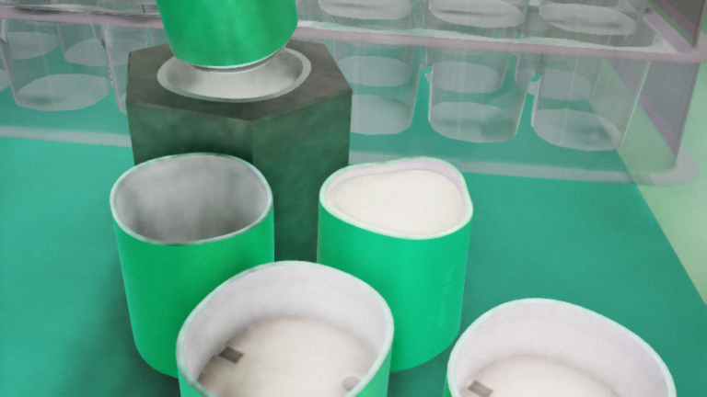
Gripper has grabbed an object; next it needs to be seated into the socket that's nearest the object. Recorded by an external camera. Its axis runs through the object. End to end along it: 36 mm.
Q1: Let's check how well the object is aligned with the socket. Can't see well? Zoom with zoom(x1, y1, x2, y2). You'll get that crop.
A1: zoom(130, 0, 410, 280)
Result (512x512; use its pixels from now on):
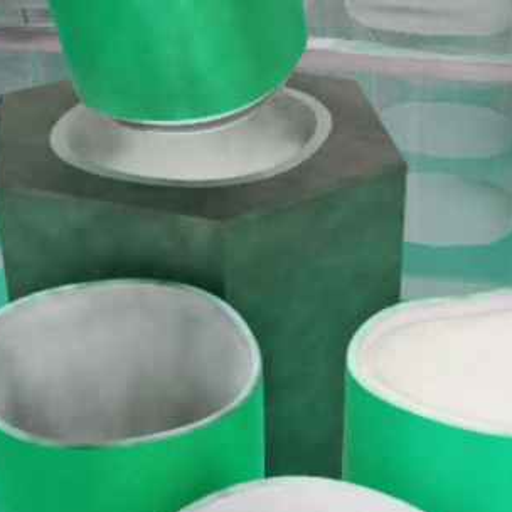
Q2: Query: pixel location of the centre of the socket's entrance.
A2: (195, 125)
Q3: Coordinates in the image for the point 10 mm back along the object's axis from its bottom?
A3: (183, 14)
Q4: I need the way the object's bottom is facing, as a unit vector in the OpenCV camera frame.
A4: [0.08, 0.73, 0.68]
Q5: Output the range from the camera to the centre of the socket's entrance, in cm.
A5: 16.0 cm
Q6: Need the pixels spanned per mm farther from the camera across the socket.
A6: 3.0
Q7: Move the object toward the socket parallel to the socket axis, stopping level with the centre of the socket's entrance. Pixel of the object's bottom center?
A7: (200, 111)
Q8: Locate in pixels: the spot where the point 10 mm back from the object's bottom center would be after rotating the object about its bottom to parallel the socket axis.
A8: (195, 9)
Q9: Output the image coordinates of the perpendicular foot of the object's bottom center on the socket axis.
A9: (193, 100)
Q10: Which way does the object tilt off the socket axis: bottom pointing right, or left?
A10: Right
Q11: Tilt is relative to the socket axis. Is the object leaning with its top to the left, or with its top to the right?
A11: Top to the left
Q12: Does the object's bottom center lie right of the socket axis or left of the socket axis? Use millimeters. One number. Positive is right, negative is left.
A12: +1
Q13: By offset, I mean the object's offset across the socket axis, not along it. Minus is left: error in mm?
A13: 1 mm
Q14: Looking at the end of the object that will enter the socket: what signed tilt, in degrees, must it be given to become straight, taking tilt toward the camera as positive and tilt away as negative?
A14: 8°
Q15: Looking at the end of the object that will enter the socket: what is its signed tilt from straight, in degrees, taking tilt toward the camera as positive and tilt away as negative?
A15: -8°
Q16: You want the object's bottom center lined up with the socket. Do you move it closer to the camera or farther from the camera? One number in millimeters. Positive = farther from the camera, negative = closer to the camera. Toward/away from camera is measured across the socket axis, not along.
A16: -5
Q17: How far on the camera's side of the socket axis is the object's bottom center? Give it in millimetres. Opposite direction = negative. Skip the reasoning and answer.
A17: -5
